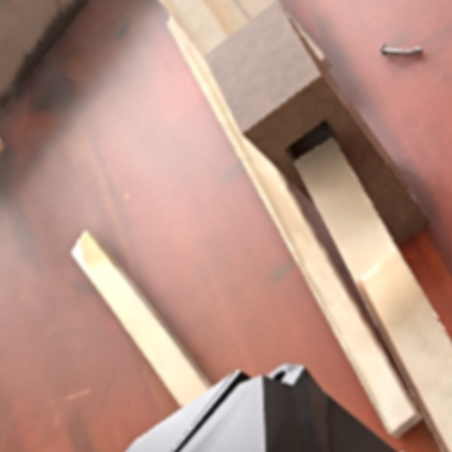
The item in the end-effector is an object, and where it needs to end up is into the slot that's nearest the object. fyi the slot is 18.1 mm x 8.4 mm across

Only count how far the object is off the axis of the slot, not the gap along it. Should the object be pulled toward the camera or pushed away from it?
pulled
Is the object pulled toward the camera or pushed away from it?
pushed
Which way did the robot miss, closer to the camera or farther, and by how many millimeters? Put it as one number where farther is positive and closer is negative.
+3.7 mm
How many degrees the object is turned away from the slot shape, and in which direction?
6° clockwise
